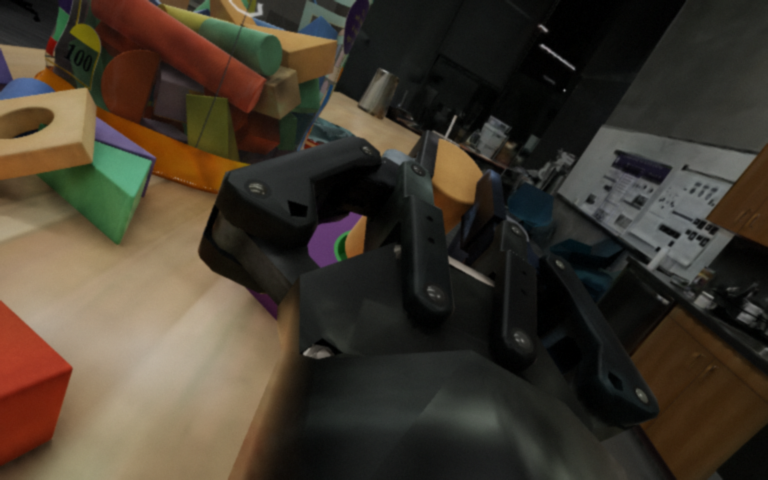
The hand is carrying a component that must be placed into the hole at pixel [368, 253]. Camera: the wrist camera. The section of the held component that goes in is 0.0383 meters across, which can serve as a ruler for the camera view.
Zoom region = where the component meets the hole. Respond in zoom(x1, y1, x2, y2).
zoom(180, 110, 540, 470)
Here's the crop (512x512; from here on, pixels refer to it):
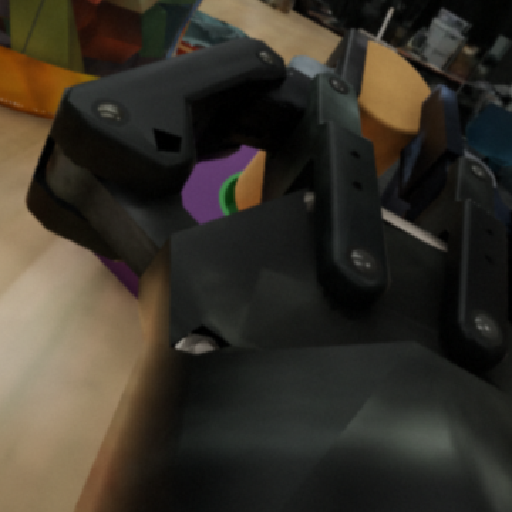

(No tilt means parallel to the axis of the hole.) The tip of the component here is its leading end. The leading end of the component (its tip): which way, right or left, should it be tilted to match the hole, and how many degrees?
Right, 15.1°

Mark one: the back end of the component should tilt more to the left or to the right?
left

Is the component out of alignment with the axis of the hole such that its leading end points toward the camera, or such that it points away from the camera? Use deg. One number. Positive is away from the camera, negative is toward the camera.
6.2

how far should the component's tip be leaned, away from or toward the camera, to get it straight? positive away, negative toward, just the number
-6.2°

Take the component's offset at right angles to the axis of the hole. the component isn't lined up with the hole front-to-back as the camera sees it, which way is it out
forward, toward the camera

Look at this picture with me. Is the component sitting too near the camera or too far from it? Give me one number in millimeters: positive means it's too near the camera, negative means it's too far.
+26 mm

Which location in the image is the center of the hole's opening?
(268, 203)

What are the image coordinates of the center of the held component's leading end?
(276, 205)

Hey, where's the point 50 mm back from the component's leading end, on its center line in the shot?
(344, 131)

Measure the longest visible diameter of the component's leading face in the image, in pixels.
95 px

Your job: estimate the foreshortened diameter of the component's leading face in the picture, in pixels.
69 px

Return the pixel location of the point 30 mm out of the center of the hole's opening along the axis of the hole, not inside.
(284, 155)

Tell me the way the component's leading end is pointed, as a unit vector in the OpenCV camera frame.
[-0.48, 0.53, 0.70]

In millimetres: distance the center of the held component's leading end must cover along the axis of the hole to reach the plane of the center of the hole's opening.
25 mm

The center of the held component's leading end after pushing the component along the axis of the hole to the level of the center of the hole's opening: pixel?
(262, 245)

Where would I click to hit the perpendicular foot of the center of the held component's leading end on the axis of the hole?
(281, 164)
